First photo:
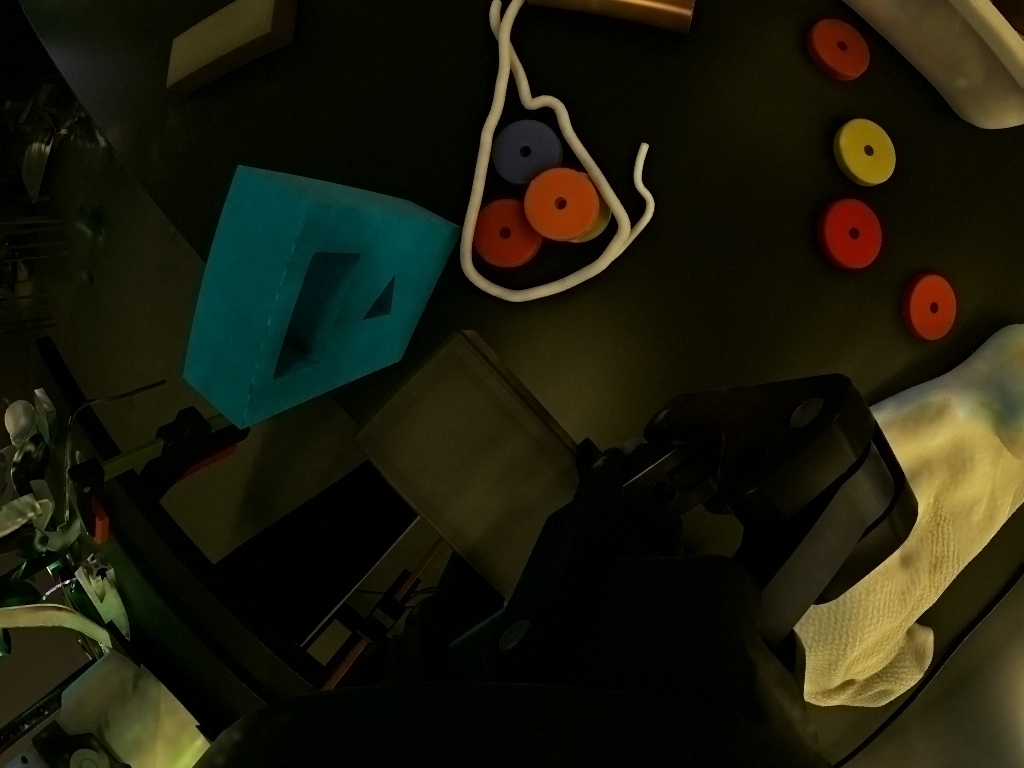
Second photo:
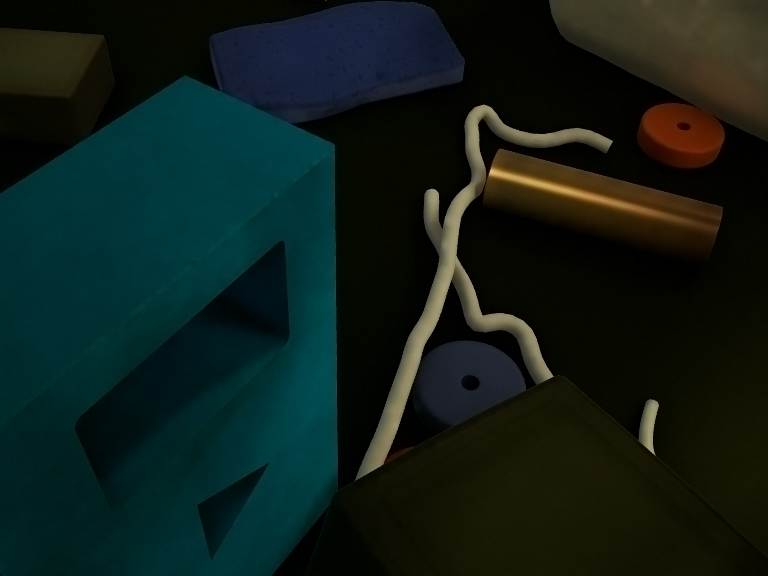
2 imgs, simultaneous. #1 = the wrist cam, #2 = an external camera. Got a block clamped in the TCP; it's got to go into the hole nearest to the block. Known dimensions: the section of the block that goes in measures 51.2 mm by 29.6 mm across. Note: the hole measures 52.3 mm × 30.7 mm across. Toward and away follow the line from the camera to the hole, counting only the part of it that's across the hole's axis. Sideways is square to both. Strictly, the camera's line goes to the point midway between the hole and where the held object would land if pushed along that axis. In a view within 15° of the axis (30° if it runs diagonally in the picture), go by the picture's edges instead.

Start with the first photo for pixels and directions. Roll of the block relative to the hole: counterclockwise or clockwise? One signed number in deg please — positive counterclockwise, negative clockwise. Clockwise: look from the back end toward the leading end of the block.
-12.9

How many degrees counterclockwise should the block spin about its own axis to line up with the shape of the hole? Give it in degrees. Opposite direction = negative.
+12.9

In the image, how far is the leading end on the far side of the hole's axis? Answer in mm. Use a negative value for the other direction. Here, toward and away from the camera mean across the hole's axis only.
-7.3

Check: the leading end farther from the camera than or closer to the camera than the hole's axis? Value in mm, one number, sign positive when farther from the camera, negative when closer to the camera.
-7.3

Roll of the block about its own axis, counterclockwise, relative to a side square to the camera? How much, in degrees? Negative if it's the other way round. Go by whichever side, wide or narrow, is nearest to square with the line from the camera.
+16.2

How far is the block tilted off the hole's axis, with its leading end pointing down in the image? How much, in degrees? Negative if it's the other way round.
-15.7

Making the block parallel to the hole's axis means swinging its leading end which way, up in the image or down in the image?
down

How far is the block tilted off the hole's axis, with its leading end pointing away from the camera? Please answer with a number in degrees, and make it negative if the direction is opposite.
-8.8

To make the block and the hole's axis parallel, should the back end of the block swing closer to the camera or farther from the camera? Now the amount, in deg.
closer, 8.8°

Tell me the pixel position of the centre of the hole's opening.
(316, 314)

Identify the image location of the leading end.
(411, 378)

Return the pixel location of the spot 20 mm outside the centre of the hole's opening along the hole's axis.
(354, 340)

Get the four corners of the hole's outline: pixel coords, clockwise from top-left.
(314, 252), (362, 252), (319, 364), (271, 380)

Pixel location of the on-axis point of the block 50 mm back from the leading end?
(511, 488)

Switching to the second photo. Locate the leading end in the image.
(430, 478)

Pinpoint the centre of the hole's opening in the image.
(199, 374)

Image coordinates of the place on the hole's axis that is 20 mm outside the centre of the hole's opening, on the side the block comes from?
(283, 427)

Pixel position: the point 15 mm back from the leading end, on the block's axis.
(493, 548)

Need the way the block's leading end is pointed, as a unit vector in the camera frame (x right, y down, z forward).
[-0.61, -0.60, 0.51]

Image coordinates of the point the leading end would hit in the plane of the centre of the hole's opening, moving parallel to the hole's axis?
(206, 341)

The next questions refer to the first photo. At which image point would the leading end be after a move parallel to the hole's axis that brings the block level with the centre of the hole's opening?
(307, 309)

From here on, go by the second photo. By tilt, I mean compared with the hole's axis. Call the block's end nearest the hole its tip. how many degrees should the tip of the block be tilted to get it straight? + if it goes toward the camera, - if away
+7.6°

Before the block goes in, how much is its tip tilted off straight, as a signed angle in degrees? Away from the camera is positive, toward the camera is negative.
+7.6°
